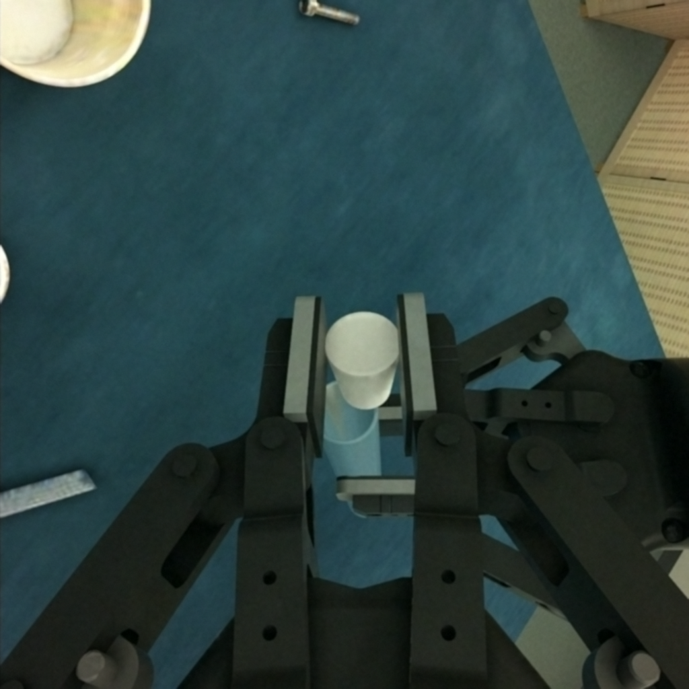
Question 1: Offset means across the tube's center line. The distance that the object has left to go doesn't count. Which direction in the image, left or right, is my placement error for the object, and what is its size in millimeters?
Right, 7.7 mm
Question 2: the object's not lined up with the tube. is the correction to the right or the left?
to the left
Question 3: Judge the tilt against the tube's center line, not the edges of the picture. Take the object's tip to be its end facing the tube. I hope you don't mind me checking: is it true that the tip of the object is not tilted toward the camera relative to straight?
No
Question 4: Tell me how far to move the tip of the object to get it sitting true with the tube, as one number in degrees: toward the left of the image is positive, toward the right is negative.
-2°
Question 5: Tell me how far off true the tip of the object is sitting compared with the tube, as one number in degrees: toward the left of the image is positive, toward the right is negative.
2°
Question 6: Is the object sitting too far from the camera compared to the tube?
Yes
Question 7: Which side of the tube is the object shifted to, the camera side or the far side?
The far side, 4.4 mm.
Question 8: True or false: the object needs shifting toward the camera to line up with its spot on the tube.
True
